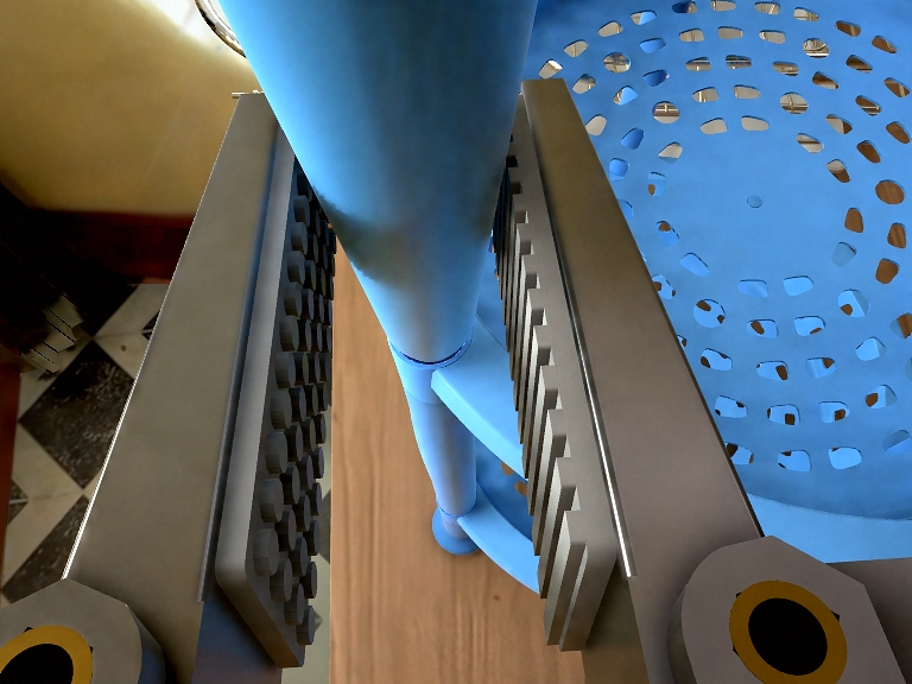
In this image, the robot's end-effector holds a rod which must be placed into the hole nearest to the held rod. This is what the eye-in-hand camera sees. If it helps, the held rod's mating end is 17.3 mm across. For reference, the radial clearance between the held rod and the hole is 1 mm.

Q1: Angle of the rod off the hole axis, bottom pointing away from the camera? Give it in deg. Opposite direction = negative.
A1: +14

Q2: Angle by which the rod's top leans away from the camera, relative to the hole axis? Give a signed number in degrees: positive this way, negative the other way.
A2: -14

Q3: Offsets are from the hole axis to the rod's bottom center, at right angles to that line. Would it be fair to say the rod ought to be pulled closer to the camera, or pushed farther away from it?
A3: pushed

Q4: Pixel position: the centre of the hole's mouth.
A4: (430, 329)

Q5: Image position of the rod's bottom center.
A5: (430, 329)

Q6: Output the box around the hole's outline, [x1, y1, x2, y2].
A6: [393, 296, 467, 363]

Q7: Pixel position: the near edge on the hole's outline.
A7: (435, 363)

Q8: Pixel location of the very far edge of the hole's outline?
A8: (424, 296)

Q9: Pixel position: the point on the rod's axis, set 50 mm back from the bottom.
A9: (423, 282)

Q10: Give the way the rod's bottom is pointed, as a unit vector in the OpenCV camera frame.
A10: [-0.01, 0.16, 0.99]

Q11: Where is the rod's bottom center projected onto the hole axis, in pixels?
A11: (428, 321)

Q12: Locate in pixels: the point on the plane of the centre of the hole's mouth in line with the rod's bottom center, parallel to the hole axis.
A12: (431, 337)

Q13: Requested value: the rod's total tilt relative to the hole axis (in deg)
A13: 14°
